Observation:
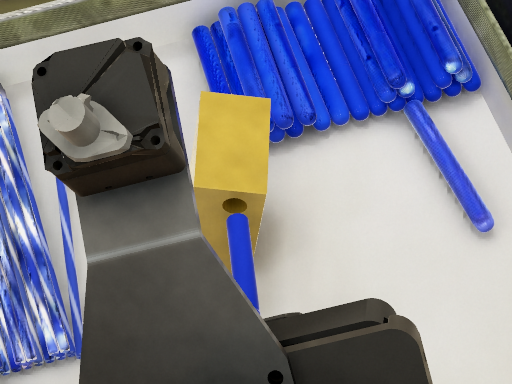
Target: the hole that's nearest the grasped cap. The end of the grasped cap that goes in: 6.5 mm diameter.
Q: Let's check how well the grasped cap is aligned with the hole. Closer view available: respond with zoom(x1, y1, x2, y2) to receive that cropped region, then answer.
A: zoom(130, 140, 290, 300)
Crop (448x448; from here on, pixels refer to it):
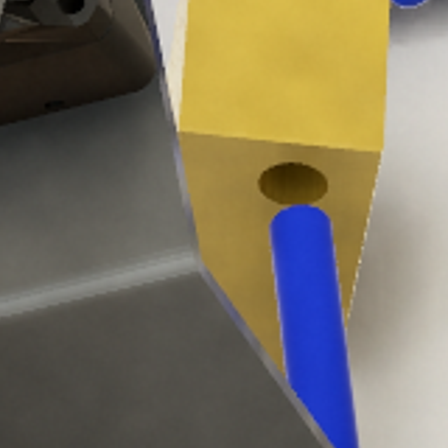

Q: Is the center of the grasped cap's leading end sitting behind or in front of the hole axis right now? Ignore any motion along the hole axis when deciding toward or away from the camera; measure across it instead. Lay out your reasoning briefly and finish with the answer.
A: Leading end at (299, 223), hole at (293, 184)
Gap along the axis ≈ 6.2 mm
Pushed straight in, it lands at (302, 177)
Its miss has a component of 7.9 px toward the viewer
Scale that way ≈ 5.87 px/mm
Offset = 7.9 / 5.87 = 1.3 mm
So: In front

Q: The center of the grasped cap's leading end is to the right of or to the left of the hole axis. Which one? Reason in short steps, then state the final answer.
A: Leading end at (299, 223), hole at (293, 184)
Gap along the axis ≈ 6.2 mm
Pushed straight in, it lands at (302, 177)
Its miss has a component of 8.8 px to the right
Scale that way ≈ 9.51 px/mm
Offset = 8.8 / 9.51 = 0.9 mm
So: Right

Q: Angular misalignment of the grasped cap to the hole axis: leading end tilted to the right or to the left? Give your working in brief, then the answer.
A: Leading end at (299, 223)
20 mm back along its center line: (318, 375)
If it were straight, that would be at (291, 379)
The difference has a component of 26.6 px to the right
At about 9.85 px/mm, that's 26.6 / 9.85 = 2.7 mm
Its rear end leans asin(2.7 / 20) = 8° that way, so its leading end points to the left
So: Left

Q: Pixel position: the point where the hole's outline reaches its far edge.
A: (291, 206)

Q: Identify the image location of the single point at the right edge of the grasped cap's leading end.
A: (331, 222)

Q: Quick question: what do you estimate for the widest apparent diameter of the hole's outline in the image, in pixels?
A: 70

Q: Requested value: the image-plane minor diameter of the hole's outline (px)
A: 43

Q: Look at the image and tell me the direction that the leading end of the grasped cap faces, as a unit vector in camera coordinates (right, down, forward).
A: [-0.10, -0.76, 0.64]

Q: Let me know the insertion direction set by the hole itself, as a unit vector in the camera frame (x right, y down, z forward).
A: [0.04, -0.78, 0.62]
